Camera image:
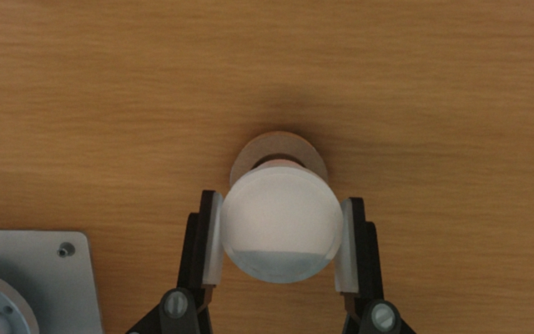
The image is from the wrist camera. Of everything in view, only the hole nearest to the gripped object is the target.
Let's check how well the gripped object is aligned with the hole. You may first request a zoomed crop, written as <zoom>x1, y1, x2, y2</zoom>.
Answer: <zoom>180, 100, 350, 270</zoom>
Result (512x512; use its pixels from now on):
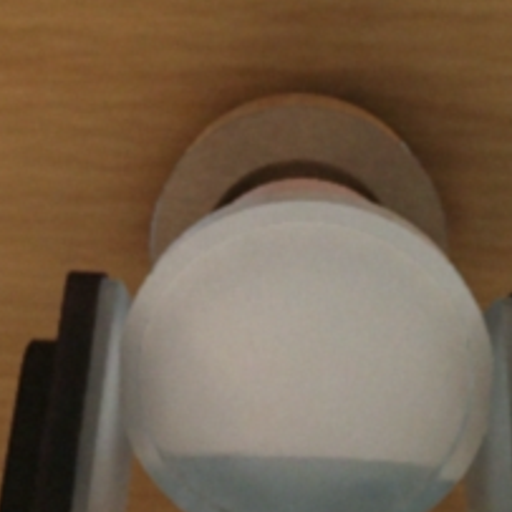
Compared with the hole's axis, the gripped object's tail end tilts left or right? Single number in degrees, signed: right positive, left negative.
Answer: -1
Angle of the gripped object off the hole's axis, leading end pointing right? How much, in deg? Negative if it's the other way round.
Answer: +1
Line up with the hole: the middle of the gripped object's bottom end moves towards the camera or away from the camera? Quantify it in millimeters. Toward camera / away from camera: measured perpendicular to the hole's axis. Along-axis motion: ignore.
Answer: 4.4 mm away
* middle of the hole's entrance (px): [298, 254]
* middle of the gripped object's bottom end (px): [301, 282]
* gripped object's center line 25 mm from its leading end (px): [302, 325]
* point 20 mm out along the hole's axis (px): [299, 280]
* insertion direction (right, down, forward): [0.03, -0.23, 0.97]
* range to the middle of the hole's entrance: 20.5 cm
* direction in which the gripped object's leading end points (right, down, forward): [0.04, -0.21, 0.98]
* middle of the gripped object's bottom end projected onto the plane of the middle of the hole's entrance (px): [299, 237]
